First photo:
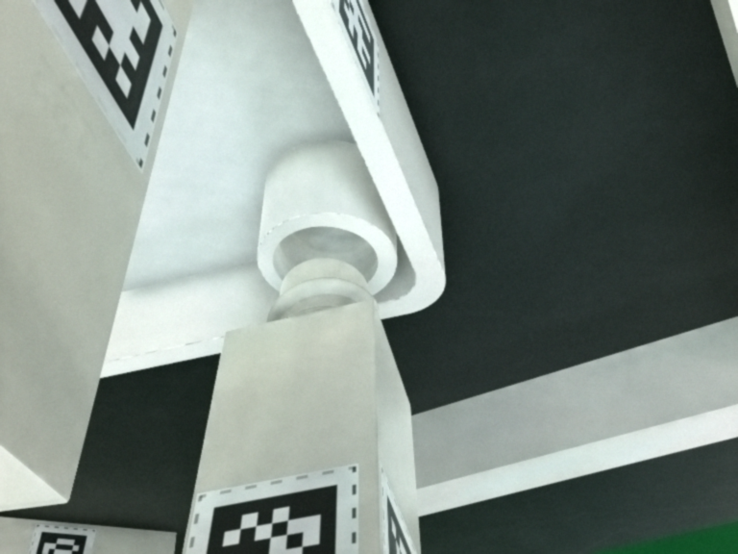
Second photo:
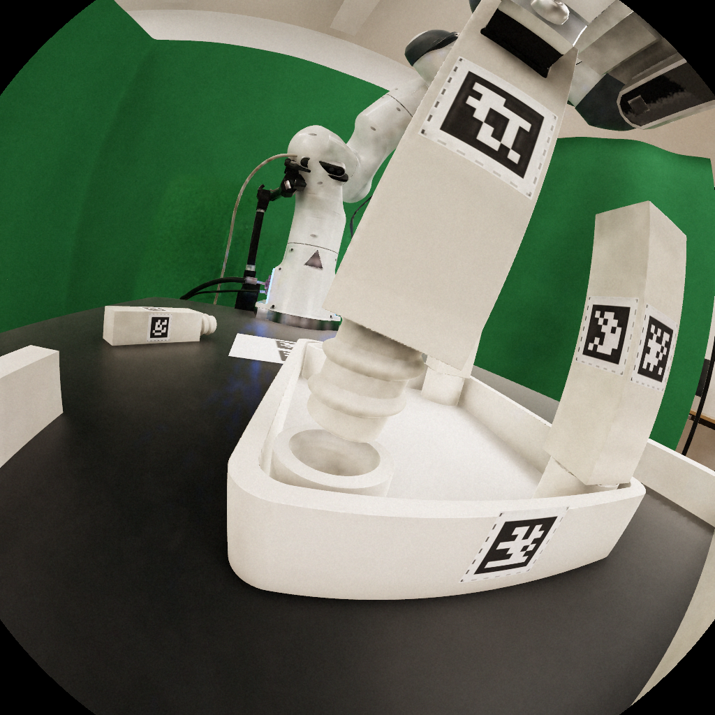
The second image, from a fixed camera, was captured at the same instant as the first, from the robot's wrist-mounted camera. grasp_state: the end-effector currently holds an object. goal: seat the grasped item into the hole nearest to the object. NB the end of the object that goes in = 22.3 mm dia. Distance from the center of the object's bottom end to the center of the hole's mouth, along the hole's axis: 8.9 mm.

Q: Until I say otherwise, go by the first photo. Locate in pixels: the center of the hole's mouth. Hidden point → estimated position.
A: (325, 262)

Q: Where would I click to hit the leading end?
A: (325, 291)

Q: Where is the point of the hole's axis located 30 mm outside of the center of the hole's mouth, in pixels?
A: (320, 369)

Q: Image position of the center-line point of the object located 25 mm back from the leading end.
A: (321, 367)

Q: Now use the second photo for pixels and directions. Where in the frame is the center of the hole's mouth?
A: (335, 450)

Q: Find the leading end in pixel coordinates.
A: (342, 420)

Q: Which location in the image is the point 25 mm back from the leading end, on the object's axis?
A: (385, 331)

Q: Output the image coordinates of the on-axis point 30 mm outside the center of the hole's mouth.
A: (359, 339)

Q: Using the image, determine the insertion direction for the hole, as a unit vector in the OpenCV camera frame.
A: [-0.21, 0.96, 0.18]

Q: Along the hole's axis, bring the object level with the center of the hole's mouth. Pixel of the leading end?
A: (335, 450)

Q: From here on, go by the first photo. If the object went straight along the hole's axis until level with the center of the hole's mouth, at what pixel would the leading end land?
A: (326, 262)

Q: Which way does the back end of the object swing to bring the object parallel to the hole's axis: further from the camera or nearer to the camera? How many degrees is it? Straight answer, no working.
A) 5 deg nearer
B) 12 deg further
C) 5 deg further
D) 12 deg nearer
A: B

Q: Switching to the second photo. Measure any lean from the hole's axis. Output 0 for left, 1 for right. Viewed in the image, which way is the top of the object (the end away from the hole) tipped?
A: 1
